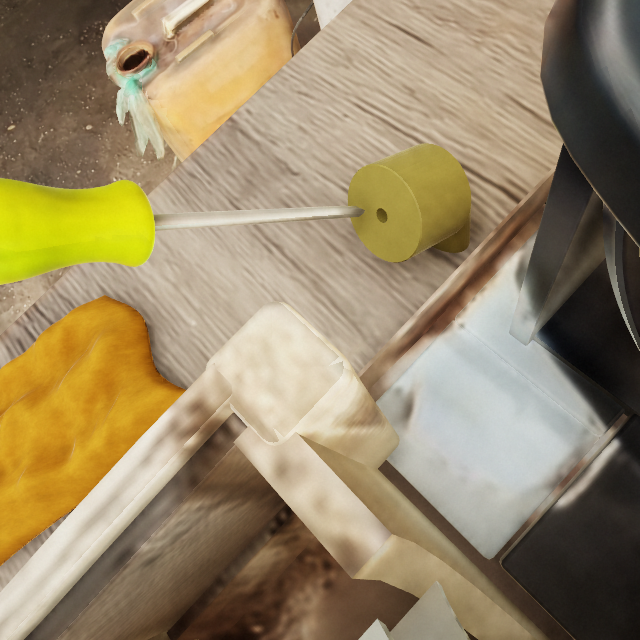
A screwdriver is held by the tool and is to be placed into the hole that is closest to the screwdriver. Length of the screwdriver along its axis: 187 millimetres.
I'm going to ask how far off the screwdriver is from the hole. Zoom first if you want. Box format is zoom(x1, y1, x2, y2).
zoom(300, 170, 400, 270)
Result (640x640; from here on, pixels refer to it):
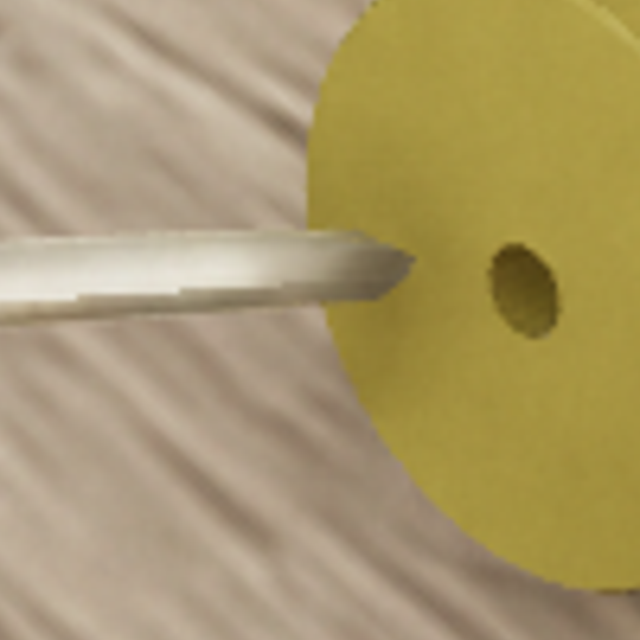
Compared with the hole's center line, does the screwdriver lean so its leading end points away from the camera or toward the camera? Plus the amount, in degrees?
away, 11°
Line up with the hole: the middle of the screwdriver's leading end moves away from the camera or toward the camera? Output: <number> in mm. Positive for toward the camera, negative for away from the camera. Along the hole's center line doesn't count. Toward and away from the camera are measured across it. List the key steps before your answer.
Leading end at [408, 262], hole at [524, 291]
Gap along the axis ≈ 1.2 mm
Pushed straight in, it lands at [421, 255]
Its miss has a component of 79.8 px away from the camera
Scale that way ≈ 10.15 px/mm
Offset = 79.8 / 10.15 = 7.9 mm
Final answer: 7.9
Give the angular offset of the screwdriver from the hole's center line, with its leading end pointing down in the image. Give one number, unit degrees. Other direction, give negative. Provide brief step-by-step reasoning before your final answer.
Leading end at [408, 262]
30 mm back along its center line: [66, 280]
If it were straight, that would be at [52, 425]
The difference has a component of 123.4 px up in the image
At about 17.02 px/mm, that's 123.4 / 17.02 = 7.3 mm
Its rear end leans asin(7.3 / 30) = 14° that way, so its leading end points down in the image
Final answer: 14
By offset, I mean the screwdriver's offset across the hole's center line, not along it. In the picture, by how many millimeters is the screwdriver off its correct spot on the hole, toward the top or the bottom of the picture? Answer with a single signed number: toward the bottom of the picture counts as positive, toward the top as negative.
-4.8 mm
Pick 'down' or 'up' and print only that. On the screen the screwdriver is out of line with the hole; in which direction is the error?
up
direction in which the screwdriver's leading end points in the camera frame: [0.72, -0.17, 0.67]
